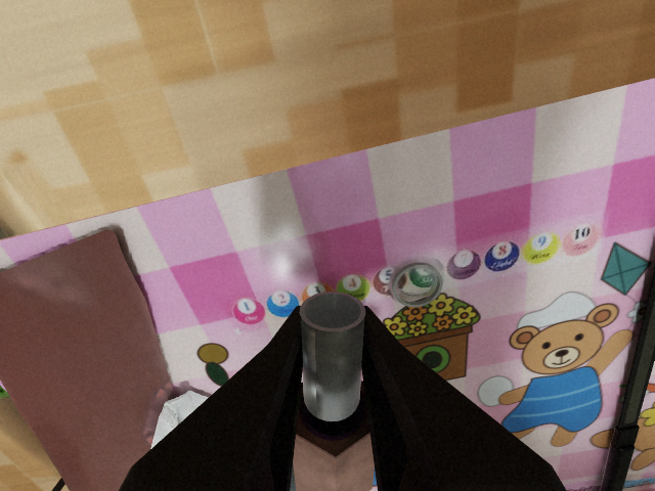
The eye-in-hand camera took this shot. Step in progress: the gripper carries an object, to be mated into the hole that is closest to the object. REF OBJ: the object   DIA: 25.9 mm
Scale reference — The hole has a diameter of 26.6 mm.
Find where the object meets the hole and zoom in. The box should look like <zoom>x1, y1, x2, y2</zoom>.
<zoom>200, 270, 410, 480</zoom>
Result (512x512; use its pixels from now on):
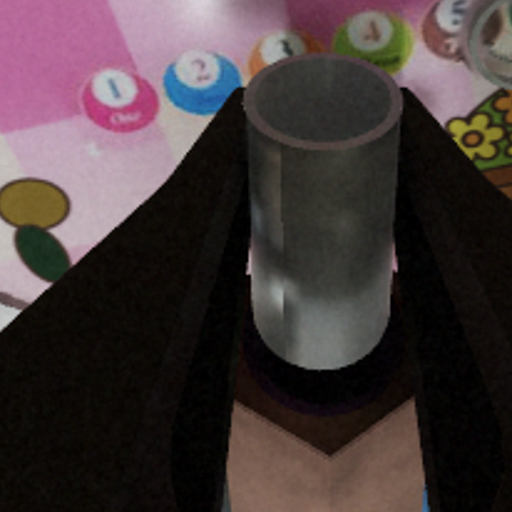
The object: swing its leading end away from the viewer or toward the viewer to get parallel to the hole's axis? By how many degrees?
1 deg away
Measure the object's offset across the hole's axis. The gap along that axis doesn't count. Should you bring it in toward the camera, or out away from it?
In toward the camera
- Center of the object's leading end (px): (320, 302)
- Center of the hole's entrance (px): (323, 329)
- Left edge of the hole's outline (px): (252, 329)
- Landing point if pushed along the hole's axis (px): (321, 314)
